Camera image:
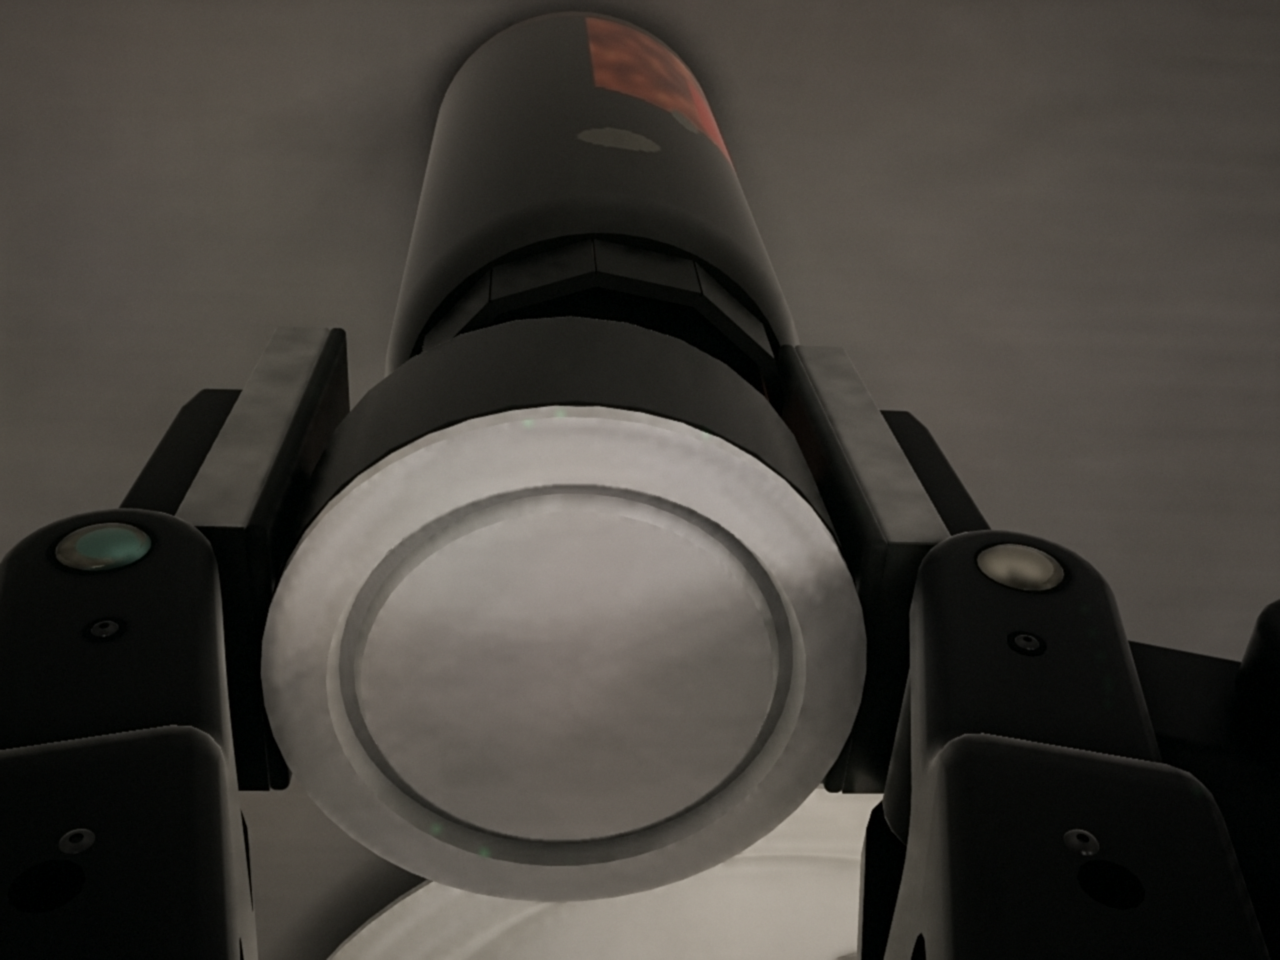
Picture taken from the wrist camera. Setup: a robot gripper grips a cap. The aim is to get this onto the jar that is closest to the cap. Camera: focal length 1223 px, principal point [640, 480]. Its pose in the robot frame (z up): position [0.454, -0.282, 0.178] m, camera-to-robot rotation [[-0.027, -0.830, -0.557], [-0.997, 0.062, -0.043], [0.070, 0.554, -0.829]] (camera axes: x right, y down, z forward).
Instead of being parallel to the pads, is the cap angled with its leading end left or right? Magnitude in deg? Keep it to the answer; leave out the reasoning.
0°
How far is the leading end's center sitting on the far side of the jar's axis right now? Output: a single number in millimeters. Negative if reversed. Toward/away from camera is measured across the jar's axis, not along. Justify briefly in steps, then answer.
Leading end at [564, 558], jar at [600, 453]
Gap along the axis ≈ 15.9 mm
Pushed straight on, it lands at [561, 452]
Its miss has a component of 3.3 px toward the camera
Scale that way ≈ 9.28 px/mm
Offset = 3.3 / 9.28 = 0.4 mm
=> -0.4
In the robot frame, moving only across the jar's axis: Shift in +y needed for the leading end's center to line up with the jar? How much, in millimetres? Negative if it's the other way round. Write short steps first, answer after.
Move right ≈ 3.5 mm, along [-0.01, -1.00, 0.00]
Move away from the camera ≈ 0.4 mm, along [-1.00, 0.01, 0.00]
y: 3.5 × -1.0 + 0.4 × 0.01 = -3.5 mm
=> -3.5
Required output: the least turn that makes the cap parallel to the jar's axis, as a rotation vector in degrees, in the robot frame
[0, -5, 0]
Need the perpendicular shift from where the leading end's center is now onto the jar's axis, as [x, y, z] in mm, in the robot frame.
[-0.4, -3.5, 0.0]
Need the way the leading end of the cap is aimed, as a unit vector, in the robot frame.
[-0.09, 0.01, -1.00]
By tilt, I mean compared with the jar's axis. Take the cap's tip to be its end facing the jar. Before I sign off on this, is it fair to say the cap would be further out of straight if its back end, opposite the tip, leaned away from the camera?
No
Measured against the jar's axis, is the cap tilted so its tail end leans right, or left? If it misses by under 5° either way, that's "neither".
neither
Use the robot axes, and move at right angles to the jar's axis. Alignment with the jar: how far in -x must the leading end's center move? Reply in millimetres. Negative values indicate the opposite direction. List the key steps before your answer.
Move right ≈ 3.5 mm, along [-0.01, -1.00, 0.00]
Move away from the camera ≈ 0.4 mm, along [-1.00, 0.01, 0.00]
x: 3.5 × -0.01 + 0.4 × -1.0 = -0.4 mm
=> 0.4
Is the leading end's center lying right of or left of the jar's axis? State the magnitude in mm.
3.5 mm left
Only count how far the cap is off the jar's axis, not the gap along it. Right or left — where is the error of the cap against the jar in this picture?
Left
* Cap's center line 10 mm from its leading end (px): [567, 632]
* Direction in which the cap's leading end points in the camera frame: [-0.07, -0.48, 0.87]
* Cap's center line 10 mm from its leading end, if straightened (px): [567, 641]
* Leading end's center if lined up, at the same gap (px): [609, 559]
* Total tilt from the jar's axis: 5°
